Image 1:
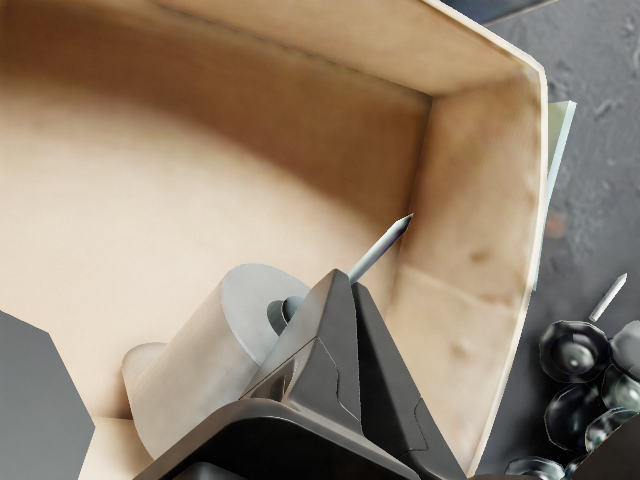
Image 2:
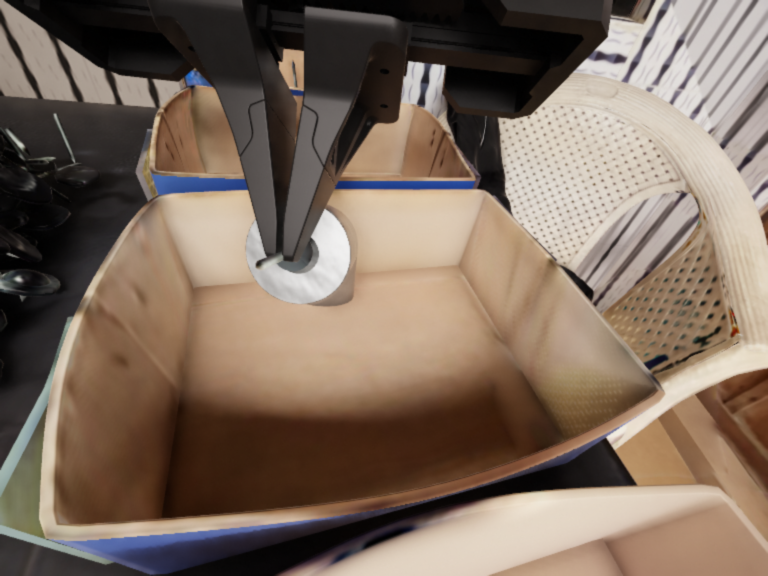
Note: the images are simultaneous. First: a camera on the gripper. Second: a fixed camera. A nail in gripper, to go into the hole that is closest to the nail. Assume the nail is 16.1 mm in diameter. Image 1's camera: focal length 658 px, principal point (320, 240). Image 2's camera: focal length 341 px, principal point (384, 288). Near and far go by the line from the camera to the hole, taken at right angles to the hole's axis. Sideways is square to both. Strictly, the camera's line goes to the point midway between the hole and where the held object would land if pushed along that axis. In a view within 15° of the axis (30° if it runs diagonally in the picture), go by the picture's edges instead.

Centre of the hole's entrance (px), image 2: (298, 253)
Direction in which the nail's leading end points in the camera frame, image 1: [-0.61, 0.68, 0.40]

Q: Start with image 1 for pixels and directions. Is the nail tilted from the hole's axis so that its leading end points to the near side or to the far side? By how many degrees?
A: 0.5° to the near side

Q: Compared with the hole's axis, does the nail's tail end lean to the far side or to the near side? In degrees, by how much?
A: 0.5° to the far side
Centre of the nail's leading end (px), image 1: (305, 324)
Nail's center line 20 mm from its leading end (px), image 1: (354, 272)
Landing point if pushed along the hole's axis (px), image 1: (298, 331)
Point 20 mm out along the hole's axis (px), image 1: (343, 274)
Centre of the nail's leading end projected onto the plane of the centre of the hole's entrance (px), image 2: (294, 250)

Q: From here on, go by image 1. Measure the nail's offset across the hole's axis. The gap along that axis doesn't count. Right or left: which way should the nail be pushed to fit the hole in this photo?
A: It should be pushed to the left.

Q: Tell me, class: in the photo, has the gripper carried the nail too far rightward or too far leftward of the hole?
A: It has carried it too far rightward.
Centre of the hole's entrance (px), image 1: (294, 326)
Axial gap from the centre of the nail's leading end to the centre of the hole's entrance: 2.7 mm
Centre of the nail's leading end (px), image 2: (293, 251)
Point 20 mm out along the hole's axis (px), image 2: (284, 259)
